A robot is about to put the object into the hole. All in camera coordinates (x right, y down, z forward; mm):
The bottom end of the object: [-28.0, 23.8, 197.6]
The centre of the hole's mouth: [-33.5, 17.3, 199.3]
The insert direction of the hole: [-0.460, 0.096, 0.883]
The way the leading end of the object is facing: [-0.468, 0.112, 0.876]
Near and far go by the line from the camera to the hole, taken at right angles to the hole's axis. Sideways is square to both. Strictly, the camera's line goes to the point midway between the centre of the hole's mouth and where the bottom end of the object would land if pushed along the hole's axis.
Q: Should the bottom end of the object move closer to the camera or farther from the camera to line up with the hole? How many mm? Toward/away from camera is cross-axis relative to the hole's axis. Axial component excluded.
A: 4 mm closer

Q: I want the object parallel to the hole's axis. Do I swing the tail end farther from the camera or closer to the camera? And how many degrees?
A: 1° closer

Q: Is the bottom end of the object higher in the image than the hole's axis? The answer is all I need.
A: No

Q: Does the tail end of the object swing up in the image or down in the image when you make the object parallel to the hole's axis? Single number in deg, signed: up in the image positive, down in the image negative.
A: -1
